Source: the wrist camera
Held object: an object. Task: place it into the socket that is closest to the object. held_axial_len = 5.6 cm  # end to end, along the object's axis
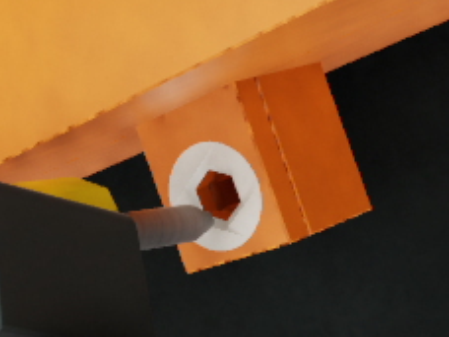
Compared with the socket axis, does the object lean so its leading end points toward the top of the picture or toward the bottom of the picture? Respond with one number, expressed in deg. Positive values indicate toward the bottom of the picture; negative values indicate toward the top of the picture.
7.6

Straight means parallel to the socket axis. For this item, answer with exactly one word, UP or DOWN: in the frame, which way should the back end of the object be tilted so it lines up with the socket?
DOWN
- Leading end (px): [208, 220]
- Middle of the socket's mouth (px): [213, 197]
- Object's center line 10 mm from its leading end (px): [157, 227]
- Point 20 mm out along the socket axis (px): [116, 230]
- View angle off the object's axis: 40.4 deg
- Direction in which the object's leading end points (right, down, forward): [0.79, -0.13, 0.59]
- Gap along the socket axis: 2 mm
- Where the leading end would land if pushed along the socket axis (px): [217, 217]
